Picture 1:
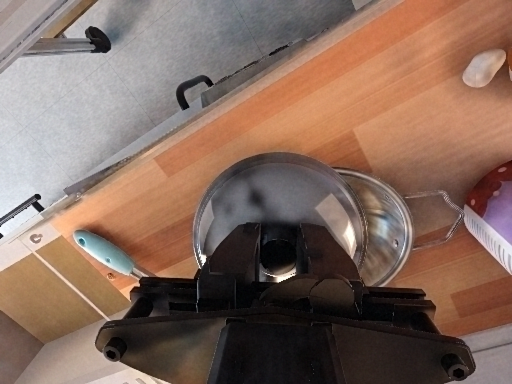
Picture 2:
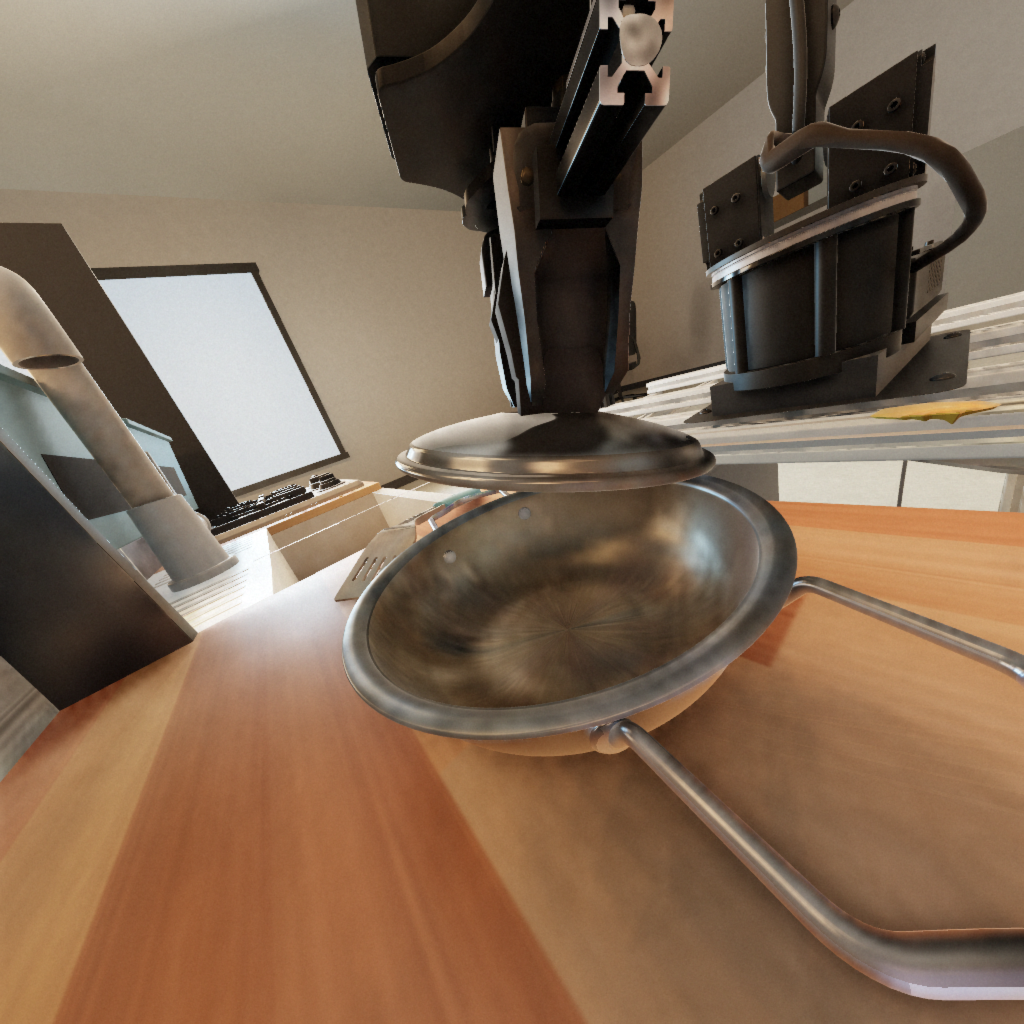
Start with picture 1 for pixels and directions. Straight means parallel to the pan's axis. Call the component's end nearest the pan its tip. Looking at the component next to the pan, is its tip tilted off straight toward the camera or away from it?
Its tip is tilted off away from the camera.
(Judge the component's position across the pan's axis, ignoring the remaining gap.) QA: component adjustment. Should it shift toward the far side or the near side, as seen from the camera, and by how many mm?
Far side, 16.3 mm
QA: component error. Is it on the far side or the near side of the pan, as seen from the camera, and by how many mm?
Near side, 16.3 mm
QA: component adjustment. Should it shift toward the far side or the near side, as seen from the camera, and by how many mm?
Far side, 16.3 mm
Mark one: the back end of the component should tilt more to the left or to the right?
left
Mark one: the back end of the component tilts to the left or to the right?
right
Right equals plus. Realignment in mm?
25.1 mm
